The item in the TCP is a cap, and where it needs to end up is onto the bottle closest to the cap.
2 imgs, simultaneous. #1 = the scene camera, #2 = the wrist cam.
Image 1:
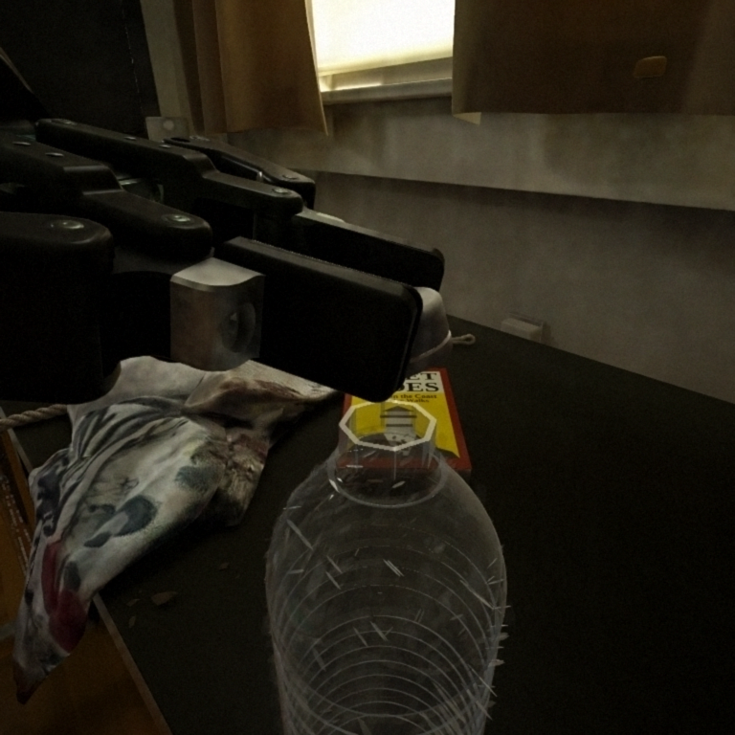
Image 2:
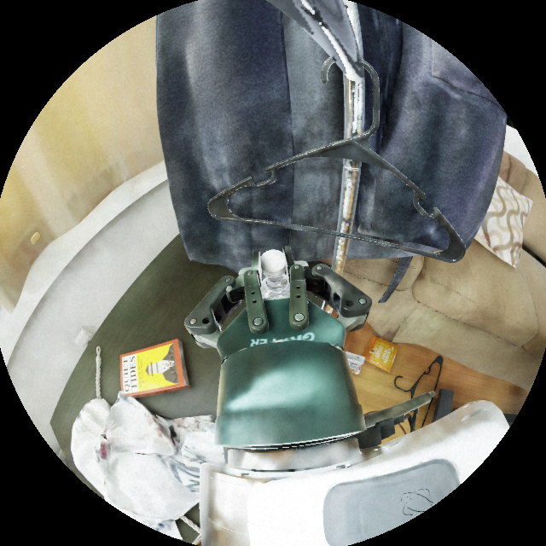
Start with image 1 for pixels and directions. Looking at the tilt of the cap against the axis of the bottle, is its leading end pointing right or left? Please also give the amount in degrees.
Right, 14.2 degrees
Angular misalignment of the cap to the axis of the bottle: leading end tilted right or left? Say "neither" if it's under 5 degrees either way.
Right
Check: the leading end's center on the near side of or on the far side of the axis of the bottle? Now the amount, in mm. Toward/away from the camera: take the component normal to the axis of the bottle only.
Far side, 0.3 mm
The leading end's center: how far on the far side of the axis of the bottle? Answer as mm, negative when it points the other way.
0.3
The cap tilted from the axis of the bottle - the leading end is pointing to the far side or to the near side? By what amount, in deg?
Near side, 3.5 degrees
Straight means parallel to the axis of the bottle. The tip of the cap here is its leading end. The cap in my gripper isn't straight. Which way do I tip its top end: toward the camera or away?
Toward the camera.
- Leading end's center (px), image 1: [388, 357]
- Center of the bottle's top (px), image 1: [388, 422]
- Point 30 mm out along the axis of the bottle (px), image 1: [390, 299]
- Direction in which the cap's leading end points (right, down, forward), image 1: [0.24, 0.90, 0.35]
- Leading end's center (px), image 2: [273, 266]
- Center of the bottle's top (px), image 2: [275, 275]
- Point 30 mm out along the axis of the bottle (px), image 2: [272, 256]
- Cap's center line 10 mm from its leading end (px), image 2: [273, 261]
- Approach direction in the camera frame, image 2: [0.11, 0.65, 0.75]
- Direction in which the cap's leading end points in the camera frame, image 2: [0.08, 0.44, 0.90]
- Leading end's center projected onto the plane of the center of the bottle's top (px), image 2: [275, 275]
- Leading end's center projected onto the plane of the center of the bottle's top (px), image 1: [387, 421]
